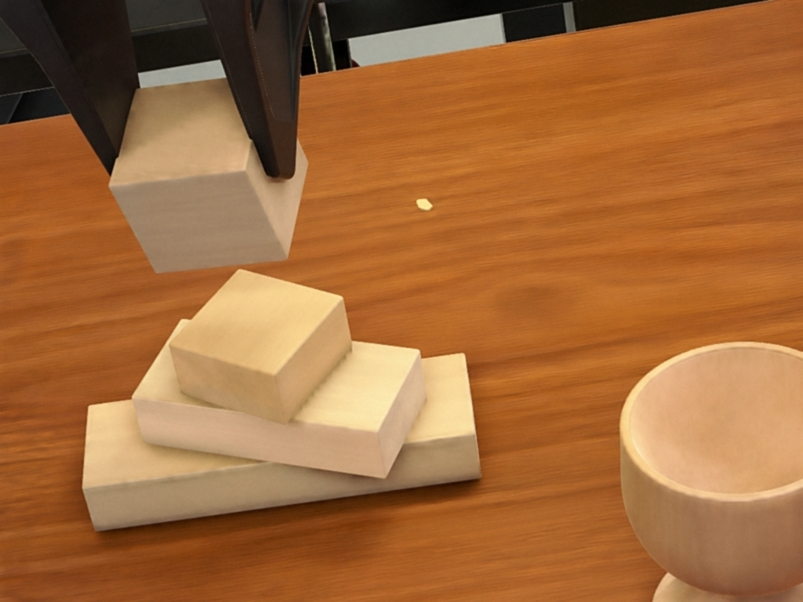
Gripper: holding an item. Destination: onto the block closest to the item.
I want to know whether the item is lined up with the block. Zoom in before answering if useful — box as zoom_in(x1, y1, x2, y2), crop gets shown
zoom_in(70, 0, 520, 450)
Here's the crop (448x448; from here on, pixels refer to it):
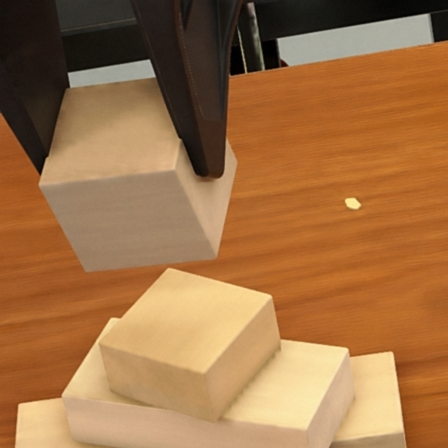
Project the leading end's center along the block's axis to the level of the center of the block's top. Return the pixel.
(185, 319)
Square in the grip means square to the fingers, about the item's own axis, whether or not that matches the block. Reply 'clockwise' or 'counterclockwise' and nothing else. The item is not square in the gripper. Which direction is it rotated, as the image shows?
clockwise
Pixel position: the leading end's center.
(162, 217)
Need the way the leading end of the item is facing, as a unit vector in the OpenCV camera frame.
[0.28, 0.64, 0.71]
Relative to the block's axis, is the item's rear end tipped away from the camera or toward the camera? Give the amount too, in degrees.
7 degrees toward
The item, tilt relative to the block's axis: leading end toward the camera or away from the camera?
away
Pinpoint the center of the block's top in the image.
(185, 317)
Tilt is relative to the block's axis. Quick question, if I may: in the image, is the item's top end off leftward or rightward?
It is off 10° leftward.
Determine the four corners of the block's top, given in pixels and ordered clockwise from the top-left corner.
(167, 265), (273, 293), (203, 373), (95, 342)
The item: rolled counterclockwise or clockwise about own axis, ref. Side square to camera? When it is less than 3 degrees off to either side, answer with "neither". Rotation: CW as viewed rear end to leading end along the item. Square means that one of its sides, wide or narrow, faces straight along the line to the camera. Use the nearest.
clockwise
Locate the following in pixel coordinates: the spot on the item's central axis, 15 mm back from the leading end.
(139, 169)
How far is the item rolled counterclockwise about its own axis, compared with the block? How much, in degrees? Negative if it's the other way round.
21
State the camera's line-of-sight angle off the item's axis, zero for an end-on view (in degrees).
48
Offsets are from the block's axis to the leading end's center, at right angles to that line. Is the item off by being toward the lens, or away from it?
Toward the lens, 1 mm.
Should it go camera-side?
No.
